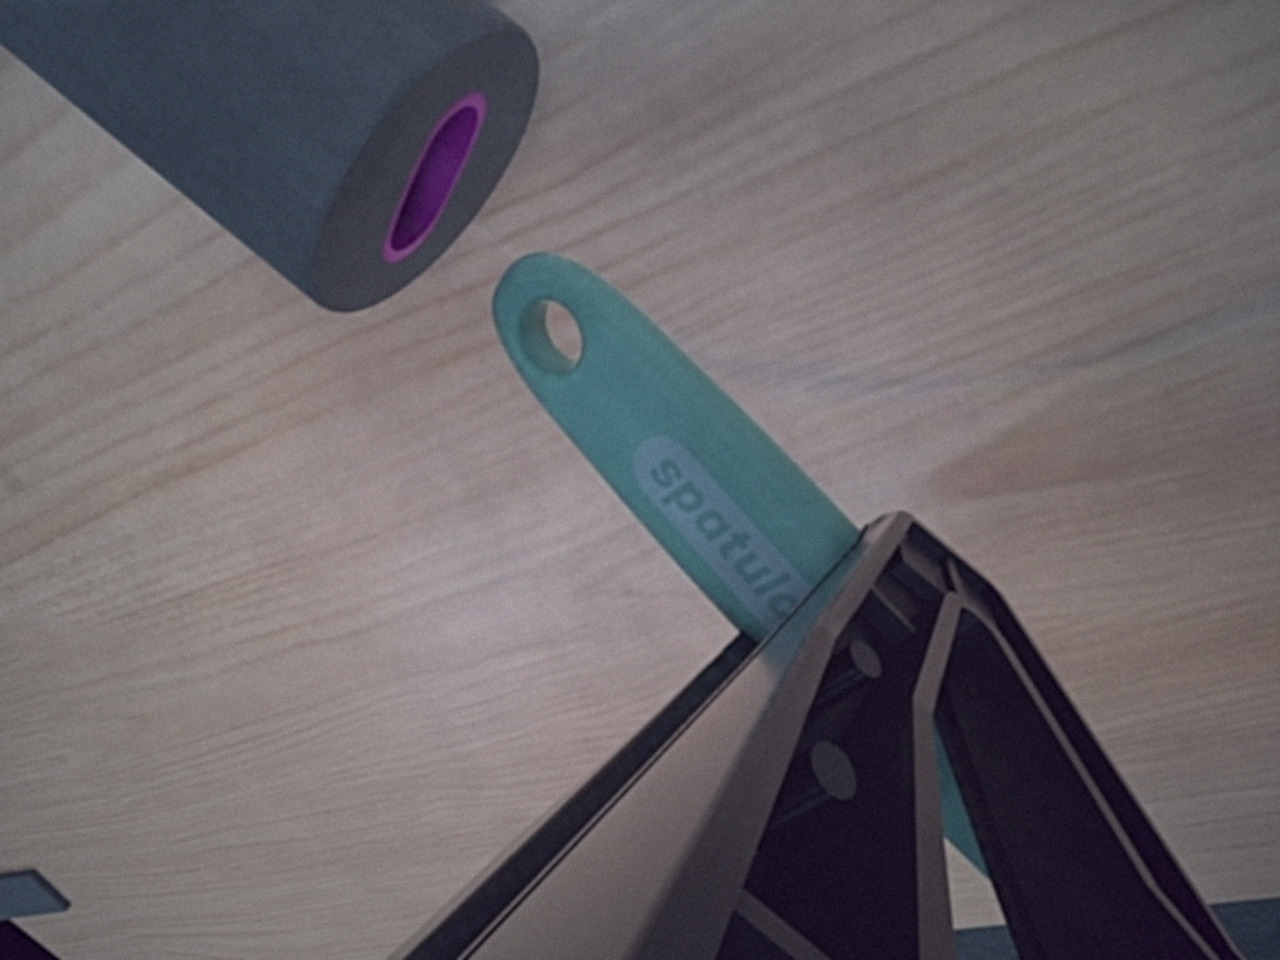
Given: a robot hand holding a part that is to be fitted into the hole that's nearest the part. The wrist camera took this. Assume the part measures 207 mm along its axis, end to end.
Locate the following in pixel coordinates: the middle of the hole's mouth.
(433, 182)
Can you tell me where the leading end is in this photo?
(507, 272)
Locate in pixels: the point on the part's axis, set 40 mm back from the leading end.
(781, 564)
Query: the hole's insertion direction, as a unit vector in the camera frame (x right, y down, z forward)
[-0.77, -0.63, 0.00]
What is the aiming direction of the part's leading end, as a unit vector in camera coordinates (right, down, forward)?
[-0.68, -0.73, 0.06]
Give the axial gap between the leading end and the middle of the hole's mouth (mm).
13 mm
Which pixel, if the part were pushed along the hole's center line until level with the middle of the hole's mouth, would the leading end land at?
(410, 192)
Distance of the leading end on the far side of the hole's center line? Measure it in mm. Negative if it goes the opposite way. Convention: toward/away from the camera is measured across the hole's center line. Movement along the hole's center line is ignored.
-3
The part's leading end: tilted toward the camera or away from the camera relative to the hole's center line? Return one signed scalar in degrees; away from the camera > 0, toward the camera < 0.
4
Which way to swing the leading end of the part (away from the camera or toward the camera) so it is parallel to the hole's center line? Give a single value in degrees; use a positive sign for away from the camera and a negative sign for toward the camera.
-4
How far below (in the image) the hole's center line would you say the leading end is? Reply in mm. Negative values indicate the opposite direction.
2
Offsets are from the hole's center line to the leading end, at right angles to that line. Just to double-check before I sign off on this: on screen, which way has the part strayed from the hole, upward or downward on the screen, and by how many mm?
Downward, 2 mm
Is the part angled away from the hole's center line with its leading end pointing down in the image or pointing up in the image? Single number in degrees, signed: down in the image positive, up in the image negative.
-7
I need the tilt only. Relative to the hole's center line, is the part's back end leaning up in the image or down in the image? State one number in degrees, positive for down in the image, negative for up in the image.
7
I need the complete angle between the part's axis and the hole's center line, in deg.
8°
